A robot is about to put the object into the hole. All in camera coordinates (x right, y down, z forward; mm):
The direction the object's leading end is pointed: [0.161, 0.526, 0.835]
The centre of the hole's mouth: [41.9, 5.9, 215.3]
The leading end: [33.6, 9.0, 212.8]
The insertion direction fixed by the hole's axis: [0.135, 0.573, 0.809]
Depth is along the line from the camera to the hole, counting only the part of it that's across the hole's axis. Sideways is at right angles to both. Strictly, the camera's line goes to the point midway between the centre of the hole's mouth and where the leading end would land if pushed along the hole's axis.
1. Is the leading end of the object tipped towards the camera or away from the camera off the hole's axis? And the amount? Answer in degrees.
Away, 3°
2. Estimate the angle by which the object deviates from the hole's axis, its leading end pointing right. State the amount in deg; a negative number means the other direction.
1
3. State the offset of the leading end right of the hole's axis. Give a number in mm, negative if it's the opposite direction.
-7.7
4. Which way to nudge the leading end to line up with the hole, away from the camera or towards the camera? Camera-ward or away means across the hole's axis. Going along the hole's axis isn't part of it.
Away
